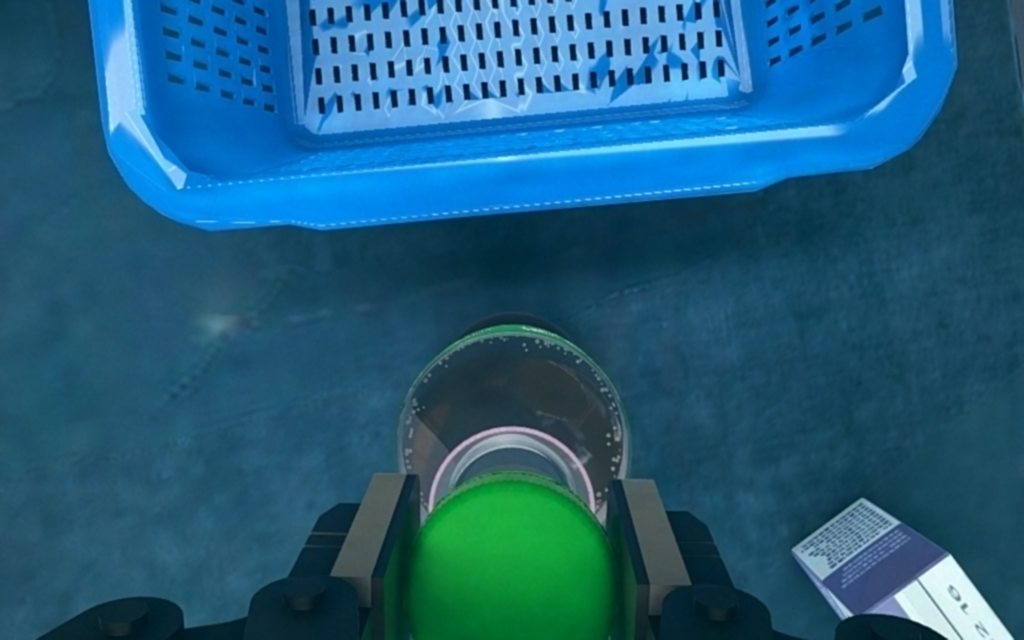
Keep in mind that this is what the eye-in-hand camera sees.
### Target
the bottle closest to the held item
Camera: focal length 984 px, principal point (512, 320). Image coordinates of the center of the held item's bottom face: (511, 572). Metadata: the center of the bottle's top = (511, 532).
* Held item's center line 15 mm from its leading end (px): (510, 589)
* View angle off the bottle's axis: 15°
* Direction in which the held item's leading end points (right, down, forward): [0.01, 0.10, 1.00]
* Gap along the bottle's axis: 29.8 mm
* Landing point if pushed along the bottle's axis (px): (512, 522)
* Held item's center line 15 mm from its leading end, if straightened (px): (511, 606)
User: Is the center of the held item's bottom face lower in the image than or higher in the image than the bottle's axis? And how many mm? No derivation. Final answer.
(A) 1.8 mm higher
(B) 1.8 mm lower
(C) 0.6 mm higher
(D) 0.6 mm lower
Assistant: A
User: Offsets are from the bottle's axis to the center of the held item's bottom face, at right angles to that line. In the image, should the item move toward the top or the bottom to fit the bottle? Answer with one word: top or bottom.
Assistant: bottom
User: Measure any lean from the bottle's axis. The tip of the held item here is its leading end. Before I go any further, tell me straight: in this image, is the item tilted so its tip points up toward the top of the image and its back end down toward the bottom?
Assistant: No
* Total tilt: 9°
